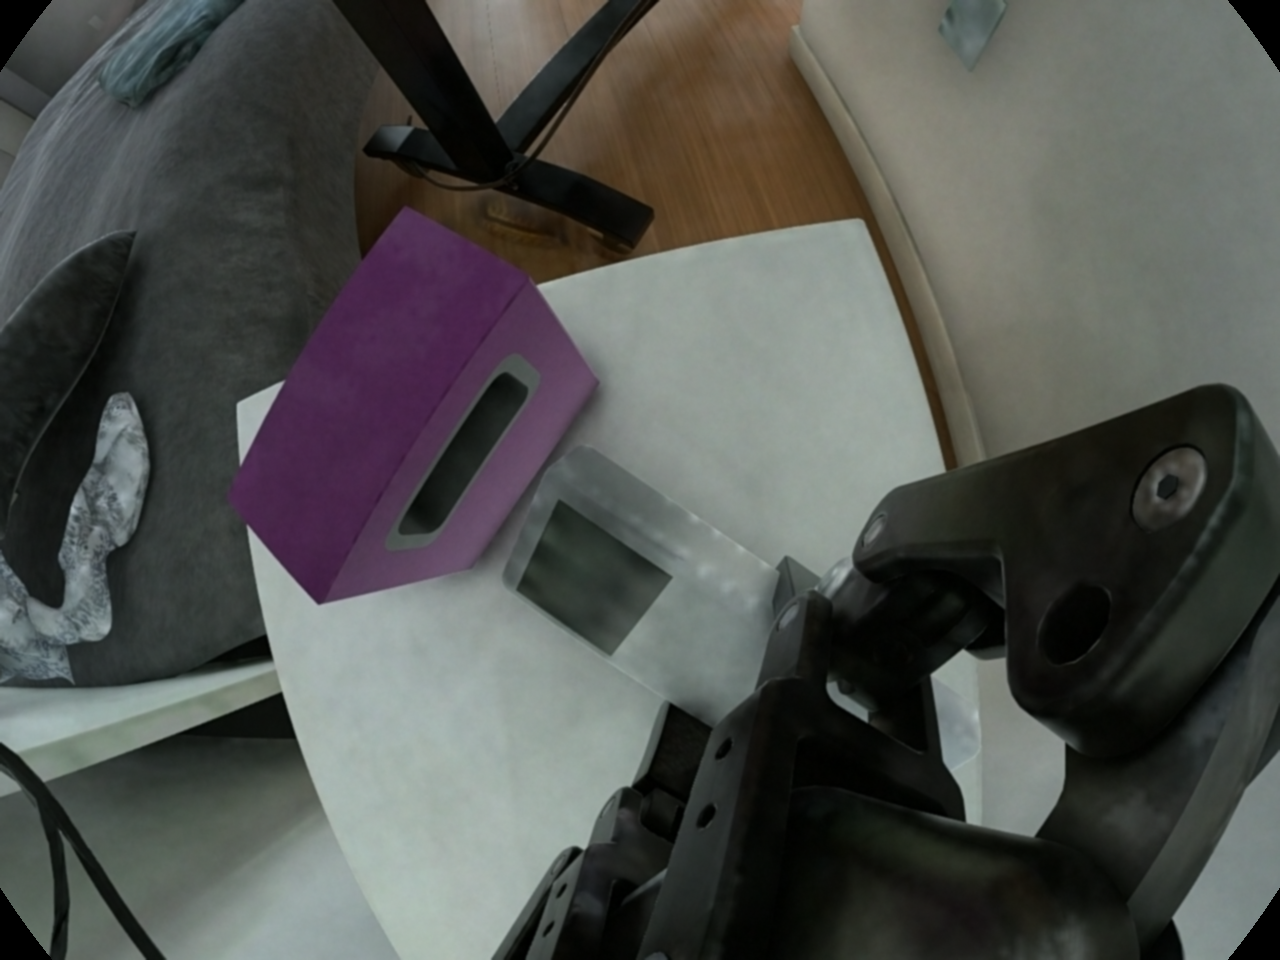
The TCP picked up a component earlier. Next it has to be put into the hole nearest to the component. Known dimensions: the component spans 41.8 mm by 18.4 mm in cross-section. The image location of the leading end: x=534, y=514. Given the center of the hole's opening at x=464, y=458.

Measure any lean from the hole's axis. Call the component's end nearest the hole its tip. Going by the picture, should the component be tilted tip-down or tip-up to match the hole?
tip-up

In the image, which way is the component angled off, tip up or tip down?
Tip down

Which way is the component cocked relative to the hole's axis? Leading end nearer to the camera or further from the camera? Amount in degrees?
nearer, 1 deg

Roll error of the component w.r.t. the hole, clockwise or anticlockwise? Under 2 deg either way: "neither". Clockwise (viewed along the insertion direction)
anticlockwise
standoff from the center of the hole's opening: 23.2 mm

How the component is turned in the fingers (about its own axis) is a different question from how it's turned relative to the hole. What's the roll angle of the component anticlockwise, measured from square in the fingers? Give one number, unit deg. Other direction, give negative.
20
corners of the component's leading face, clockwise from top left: x=543, y=465, x=580, y=437, x=528, y=550, x=494, y=583
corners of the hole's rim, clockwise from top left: x=502, y=366, x=532, y=390, x=437, y=533, x=391, y=535
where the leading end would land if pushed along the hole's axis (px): x=463, y=459
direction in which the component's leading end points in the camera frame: [-0.83, -0.56, 0.09]
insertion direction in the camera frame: [-0.81, -0.57, 0.11]
